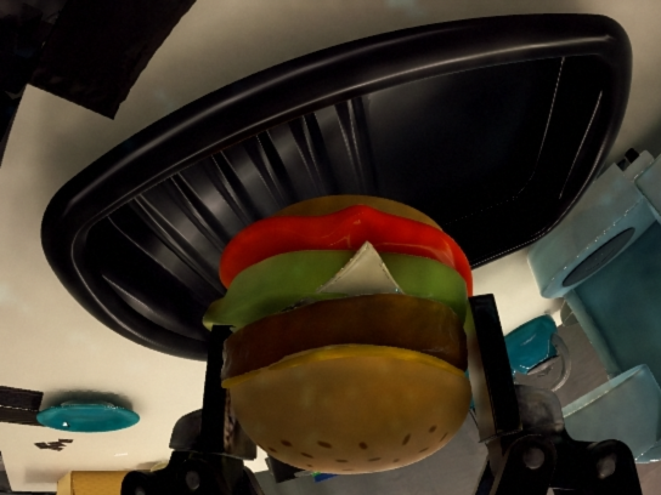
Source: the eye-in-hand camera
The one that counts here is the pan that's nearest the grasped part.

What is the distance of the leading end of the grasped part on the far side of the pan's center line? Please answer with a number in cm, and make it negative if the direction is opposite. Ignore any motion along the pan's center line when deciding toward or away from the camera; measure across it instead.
-1.72
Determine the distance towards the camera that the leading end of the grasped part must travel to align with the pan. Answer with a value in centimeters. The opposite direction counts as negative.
-1.72
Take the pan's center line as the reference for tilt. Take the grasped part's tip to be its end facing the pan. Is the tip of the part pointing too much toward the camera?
No
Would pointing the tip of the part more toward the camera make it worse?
No
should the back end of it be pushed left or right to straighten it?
right
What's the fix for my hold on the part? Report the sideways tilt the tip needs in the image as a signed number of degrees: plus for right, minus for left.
-17°
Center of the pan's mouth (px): (390,228)
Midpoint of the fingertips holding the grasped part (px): (349,305)
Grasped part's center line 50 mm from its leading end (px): (354,420)
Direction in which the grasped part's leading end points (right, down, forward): [-0.08, -0.88, 0.47]
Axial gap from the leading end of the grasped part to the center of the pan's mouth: 1.85 cm
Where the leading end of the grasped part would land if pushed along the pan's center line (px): (332,226)
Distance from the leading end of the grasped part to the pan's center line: 2.60 cm
